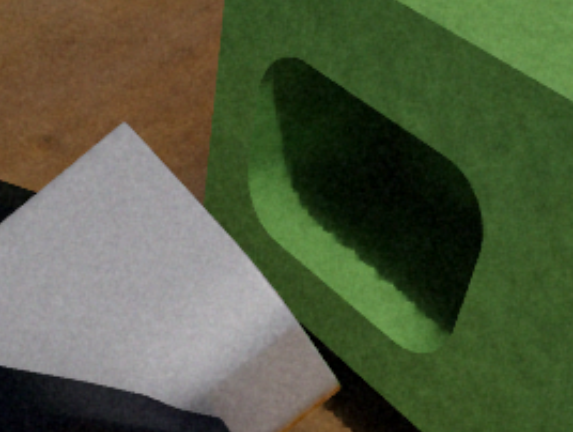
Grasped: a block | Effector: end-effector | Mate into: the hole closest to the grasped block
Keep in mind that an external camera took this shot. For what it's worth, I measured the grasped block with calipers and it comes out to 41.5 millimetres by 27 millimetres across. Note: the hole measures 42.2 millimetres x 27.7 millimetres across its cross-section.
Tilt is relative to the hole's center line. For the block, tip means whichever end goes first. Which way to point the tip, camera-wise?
Away from the camera.
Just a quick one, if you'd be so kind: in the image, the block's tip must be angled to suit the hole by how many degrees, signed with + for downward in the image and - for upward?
+20°
